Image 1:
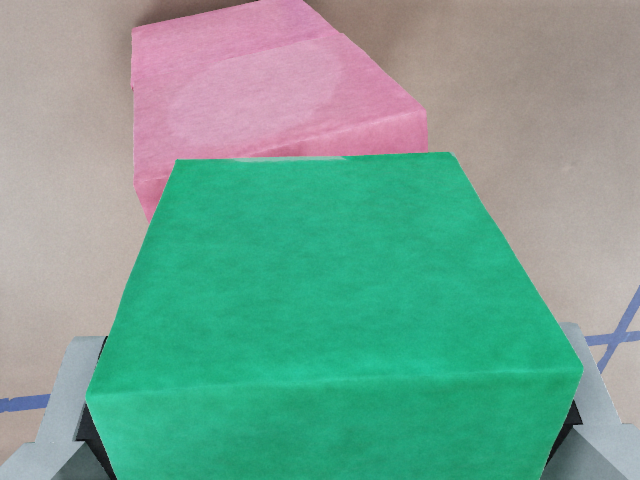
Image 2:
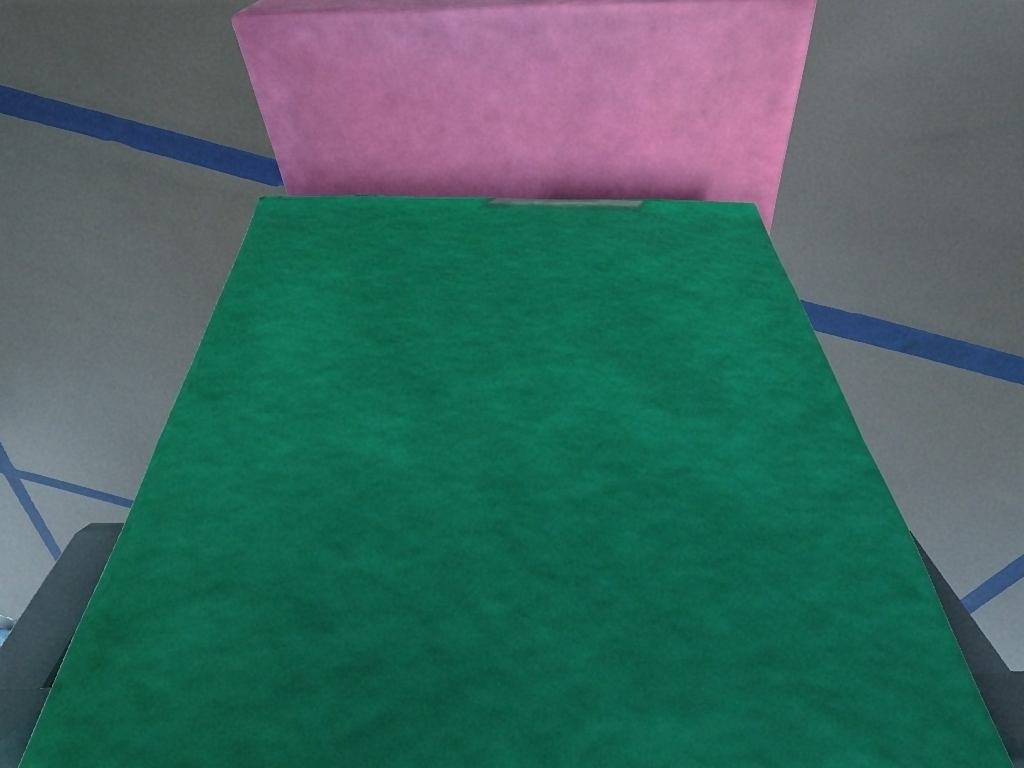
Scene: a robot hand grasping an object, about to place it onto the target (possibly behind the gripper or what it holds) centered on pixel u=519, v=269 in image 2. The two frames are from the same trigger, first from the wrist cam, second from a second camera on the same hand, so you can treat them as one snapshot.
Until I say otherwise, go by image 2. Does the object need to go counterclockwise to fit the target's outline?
Yes
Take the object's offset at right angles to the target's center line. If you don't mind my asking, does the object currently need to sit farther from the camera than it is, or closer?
closer
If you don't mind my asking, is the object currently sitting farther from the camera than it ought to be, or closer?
farther
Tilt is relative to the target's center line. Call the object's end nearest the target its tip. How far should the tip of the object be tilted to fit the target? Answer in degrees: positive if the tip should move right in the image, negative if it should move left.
+14°
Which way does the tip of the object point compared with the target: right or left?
Left
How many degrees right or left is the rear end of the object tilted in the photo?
14° right.
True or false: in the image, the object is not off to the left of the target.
True
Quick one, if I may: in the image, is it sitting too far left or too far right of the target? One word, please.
right
